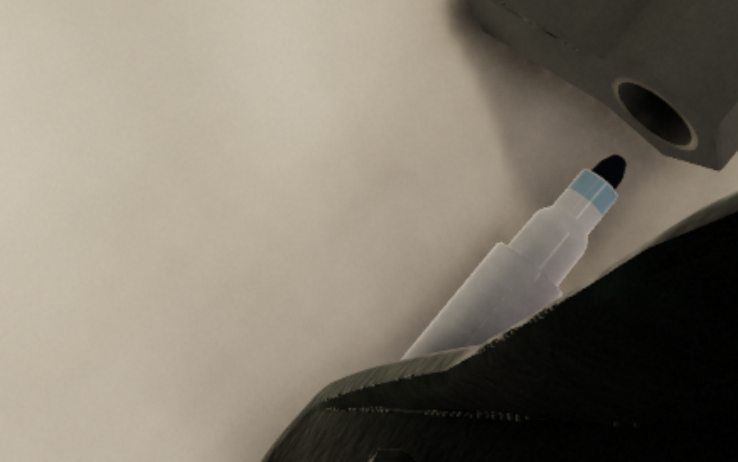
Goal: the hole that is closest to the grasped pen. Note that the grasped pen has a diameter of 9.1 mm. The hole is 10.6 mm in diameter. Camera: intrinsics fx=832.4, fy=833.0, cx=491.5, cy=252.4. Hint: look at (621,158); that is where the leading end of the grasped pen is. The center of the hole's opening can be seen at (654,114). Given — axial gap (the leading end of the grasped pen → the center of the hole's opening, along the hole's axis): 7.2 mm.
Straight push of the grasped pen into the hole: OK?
No. Shift the grasped pen 2.5 mm away from the camera. Then guide it straight in.
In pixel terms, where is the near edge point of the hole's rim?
(665,101)
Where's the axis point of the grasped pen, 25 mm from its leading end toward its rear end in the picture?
(479,330)
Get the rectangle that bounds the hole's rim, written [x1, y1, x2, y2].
[617, 82, 691, 145]
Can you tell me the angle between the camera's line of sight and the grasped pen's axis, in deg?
74 degrees
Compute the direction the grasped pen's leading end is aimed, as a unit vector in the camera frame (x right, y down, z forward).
[0.64, -0.76, 0.10]
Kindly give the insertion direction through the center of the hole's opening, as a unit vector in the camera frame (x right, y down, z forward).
[0.64, -0.76, 0.10]
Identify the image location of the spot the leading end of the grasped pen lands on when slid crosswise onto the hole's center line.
(615,160)
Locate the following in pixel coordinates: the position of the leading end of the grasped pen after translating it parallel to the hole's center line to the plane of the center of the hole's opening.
(661,110)
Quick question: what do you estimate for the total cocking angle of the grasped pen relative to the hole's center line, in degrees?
0 degrees
